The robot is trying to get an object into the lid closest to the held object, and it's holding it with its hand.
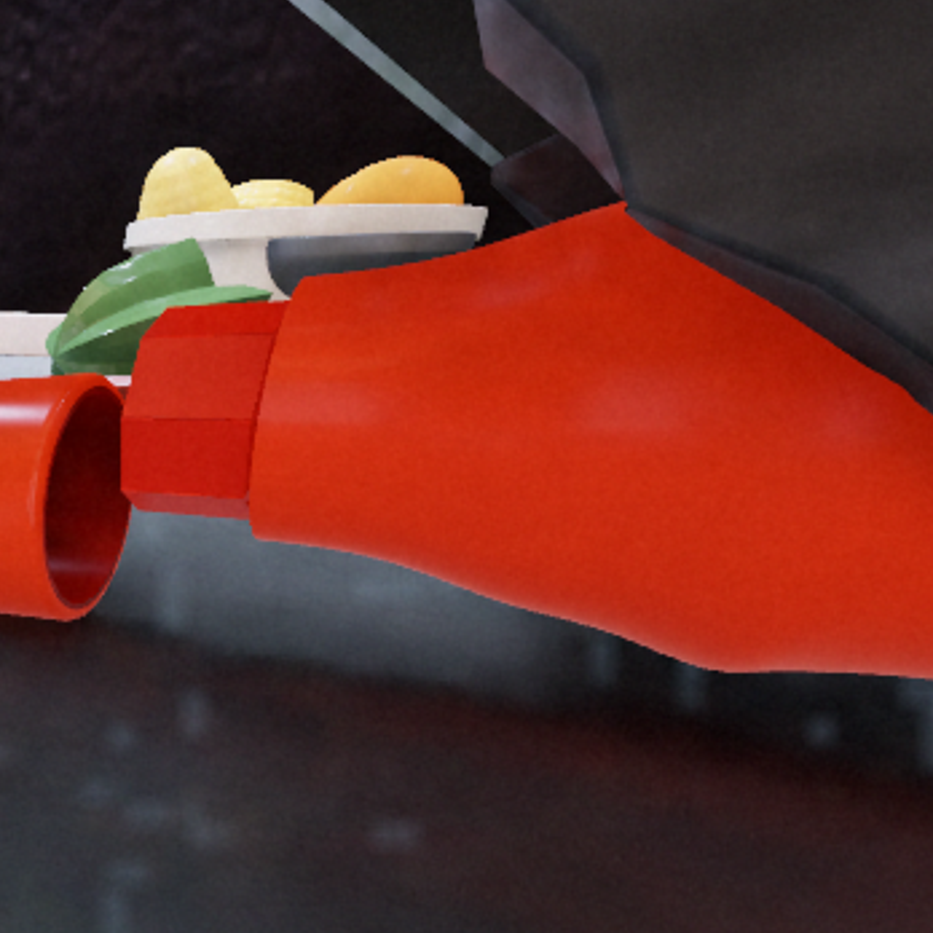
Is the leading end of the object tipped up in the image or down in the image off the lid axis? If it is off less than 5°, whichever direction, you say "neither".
neither
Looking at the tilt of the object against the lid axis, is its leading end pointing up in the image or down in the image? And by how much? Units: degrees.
3° up
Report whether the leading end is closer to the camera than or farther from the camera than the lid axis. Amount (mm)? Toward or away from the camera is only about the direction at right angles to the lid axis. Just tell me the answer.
3.0 mm farther
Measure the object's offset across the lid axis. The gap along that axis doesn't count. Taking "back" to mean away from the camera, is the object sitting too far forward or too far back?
too far back
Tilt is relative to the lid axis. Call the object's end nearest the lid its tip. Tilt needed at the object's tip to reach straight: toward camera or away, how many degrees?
Away, 4°
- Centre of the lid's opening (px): (91, 500)
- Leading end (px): (152, 412)
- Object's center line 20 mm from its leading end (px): (479, 415)
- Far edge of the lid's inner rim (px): (130, 497)
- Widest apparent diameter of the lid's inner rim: 213 px
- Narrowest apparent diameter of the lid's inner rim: 82 px
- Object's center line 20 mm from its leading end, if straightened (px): (481, 399)
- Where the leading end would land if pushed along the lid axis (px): (113, 413)
